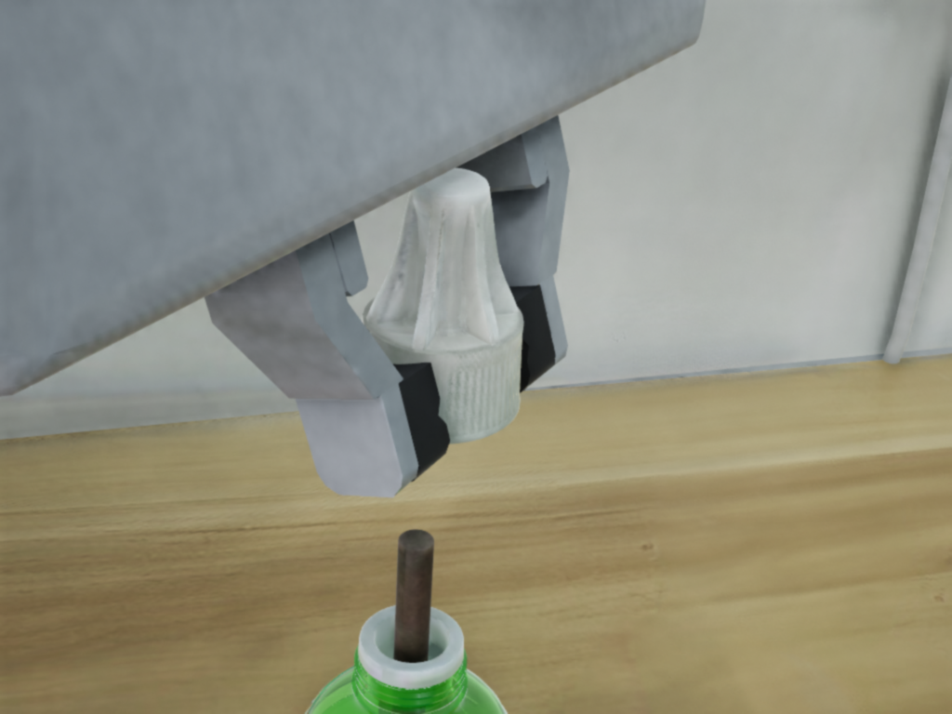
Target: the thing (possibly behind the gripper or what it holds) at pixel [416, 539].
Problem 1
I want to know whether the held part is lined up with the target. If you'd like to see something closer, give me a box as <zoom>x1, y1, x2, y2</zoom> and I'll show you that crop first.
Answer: <zoom>290, 200, 700, 610</zoom>
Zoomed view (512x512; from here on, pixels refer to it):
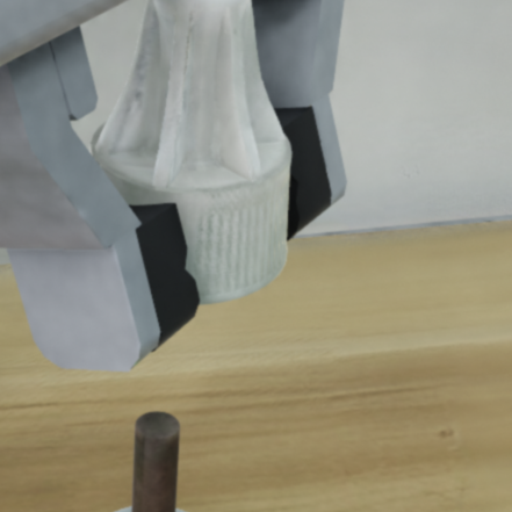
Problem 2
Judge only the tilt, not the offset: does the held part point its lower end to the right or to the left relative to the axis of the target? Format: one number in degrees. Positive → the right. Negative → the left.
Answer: 0
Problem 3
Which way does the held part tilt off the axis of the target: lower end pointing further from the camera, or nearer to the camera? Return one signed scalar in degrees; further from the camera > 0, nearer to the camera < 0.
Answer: 0
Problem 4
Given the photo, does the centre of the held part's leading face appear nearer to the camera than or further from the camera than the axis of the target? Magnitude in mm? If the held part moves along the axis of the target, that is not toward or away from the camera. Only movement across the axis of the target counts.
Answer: 1 mm nearer
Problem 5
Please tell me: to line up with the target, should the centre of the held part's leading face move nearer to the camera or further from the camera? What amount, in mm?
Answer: 1 mm further
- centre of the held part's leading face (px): [185, 252]
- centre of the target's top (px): [157, 423]
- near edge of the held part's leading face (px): [183, 307]
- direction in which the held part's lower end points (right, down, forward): [-0.06, 0.88, 0.48]
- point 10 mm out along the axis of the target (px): [160, 369]
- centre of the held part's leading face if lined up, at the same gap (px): [166, 247]
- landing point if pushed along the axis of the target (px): [176, 429]
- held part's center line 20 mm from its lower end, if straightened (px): [192, 126]
